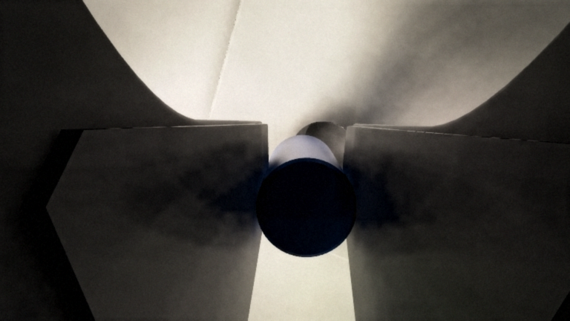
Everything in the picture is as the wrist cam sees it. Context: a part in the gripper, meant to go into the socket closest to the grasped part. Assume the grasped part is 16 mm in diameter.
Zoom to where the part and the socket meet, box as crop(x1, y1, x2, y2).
crop(90, 11, 400, 321)
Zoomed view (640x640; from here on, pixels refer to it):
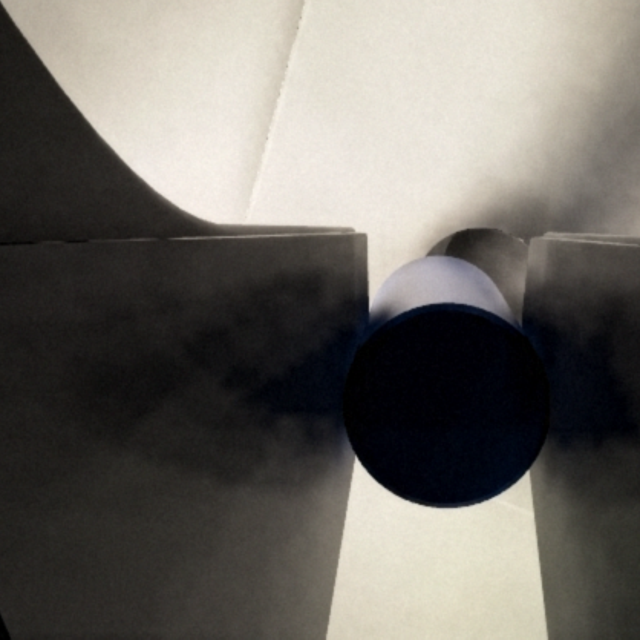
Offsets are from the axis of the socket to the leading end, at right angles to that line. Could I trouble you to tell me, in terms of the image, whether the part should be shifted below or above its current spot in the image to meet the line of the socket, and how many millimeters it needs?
Above, 2.3 mm
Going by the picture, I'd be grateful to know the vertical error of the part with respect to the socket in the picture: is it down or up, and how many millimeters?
Down, 2.3 mm
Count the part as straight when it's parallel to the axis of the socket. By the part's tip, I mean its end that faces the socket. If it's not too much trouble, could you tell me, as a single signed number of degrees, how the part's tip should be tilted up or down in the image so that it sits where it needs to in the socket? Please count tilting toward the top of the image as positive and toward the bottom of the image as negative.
+6°
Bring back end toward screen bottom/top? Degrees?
Toward screen bottom, 6°
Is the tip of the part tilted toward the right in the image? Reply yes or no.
no
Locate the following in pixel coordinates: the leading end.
[438, 324]
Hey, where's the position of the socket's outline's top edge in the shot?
[484, 228]
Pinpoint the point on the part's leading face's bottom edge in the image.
[438, 393]
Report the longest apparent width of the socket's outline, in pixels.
144
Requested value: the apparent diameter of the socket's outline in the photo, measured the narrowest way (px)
136
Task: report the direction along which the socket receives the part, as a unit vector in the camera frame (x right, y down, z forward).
[0.27, -0.22, 0.94]
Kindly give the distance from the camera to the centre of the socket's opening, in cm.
14.6 cm
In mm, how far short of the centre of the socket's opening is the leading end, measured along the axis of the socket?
4.4 mm
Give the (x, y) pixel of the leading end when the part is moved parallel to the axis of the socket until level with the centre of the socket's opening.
[447, 316]
